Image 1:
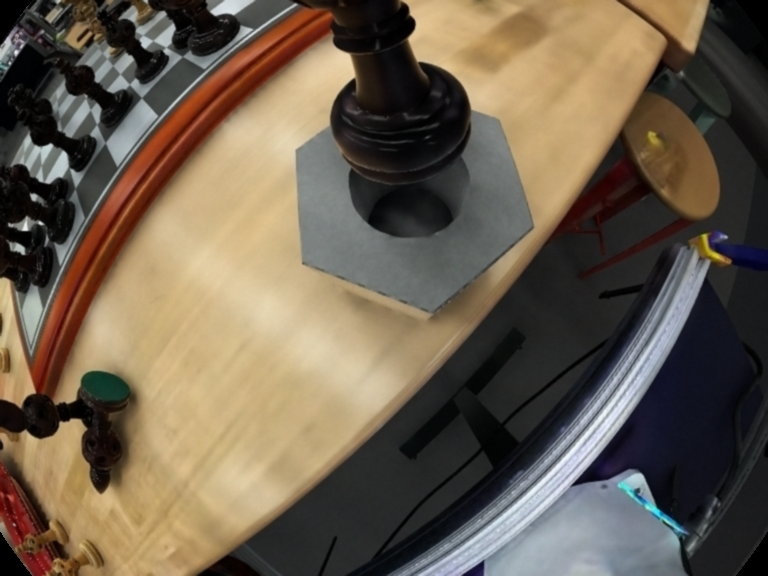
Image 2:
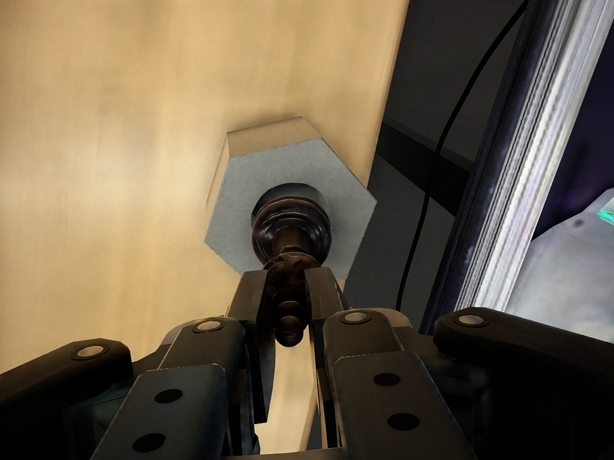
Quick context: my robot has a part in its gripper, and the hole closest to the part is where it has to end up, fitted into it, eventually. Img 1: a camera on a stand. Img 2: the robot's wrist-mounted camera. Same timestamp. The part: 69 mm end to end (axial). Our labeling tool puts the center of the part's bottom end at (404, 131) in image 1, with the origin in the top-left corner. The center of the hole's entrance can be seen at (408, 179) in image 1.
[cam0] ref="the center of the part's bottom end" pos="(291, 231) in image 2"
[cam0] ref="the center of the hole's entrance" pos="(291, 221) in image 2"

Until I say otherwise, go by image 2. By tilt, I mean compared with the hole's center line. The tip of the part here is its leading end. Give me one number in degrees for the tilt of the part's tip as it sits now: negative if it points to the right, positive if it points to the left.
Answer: -8°
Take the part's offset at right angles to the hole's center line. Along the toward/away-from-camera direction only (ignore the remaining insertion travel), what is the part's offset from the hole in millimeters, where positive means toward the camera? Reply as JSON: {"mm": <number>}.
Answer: {"mm": 3.0}
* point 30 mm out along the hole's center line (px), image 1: (404, 102)
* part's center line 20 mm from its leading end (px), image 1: (384, 60)
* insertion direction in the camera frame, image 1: [0.09, 0.14, 0.99]
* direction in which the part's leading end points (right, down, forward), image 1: [0.22, 0.19, 0.96]
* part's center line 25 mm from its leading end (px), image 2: (291, 261)
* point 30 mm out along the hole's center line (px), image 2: (303, 251)
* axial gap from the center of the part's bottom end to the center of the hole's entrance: 16.7 mm
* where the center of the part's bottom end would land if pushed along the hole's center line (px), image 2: (286, 216)
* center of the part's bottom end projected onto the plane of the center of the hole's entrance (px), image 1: (406, 168)
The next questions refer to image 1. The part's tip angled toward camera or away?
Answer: toward
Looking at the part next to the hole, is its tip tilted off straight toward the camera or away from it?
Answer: Its tip is tilted off toward the camera.
